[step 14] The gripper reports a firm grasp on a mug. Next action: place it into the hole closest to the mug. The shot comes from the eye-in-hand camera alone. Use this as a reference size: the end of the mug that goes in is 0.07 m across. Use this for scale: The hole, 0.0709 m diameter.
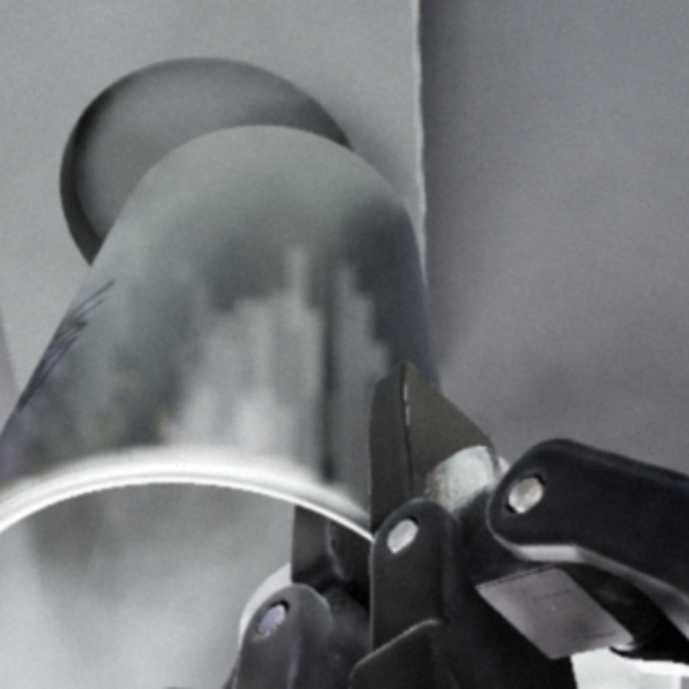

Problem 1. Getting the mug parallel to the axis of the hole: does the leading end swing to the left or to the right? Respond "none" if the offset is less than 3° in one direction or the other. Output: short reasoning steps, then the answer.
Leading end at (268, 258)
50 mm back along its center line: (246, 388)
If it were straight, that would be at (240, 387)
The difference has a component of 5.7 px to the right
At about 5.13 px/mm, that's 5.7 / 5.13 = 1.1 mm
Its back end leans asin(1.1 / 50) = 1° that way, so its leading end points to the left
=> none

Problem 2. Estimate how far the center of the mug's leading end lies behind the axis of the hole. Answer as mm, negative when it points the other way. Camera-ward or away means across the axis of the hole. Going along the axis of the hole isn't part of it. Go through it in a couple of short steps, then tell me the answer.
Leading end at (268, 258), hole at (212, 201)
Gap along the axis ≈ 10.6 mm
Pushed straight in, it lands at (272, 236)
Its miss has a component of 18.5 px away from the viewer
Scale that way ≈ 3.75 px/mm
Offset = 18.5 / 3.75 = 4.9 mm
=> 4.9
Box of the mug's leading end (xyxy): [119, 122, 416, 380]
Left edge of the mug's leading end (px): (121, 223)
